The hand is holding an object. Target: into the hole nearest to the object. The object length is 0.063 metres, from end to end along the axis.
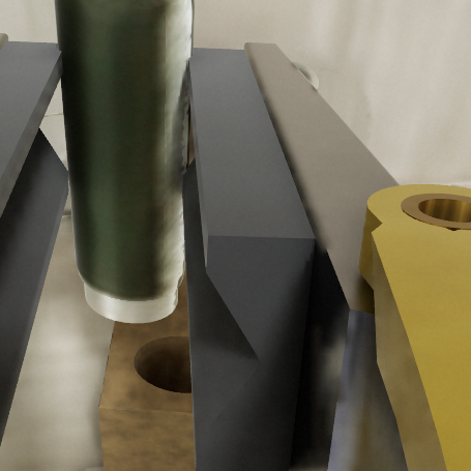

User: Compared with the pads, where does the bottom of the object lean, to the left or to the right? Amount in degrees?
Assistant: 1° right
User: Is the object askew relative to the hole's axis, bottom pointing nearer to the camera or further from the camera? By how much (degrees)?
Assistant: 2° nearer
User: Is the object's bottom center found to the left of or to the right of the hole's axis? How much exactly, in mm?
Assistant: 8.7 mm left
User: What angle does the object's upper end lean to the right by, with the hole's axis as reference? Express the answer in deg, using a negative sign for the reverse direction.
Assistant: 0
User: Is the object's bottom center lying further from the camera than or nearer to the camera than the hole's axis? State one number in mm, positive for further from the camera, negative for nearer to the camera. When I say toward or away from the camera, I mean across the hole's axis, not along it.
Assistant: -6.4
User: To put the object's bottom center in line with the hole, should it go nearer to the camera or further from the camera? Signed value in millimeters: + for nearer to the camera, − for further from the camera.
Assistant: -6.4
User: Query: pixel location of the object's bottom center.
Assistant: (131, 297)
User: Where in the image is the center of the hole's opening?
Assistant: (181, 364)
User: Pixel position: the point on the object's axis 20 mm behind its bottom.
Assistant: (129, 202)
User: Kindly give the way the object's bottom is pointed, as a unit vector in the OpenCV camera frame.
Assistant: [-0.04, 0.64, 0.76]
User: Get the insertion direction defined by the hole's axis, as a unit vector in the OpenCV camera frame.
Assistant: [-0.03, 0.61, 0.79]
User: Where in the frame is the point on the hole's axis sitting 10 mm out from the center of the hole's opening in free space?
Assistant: (182, 329)
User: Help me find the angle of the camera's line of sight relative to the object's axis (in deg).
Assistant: 45
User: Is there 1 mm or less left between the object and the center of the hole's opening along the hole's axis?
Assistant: no
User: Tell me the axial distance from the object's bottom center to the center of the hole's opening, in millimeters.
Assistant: 25.7
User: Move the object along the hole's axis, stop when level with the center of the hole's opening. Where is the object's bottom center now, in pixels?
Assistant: (134, 391)
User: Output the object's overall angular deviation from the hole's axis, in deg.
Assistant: 2
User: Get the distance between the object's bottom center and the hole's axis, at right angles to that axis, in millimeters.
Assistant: 10.8
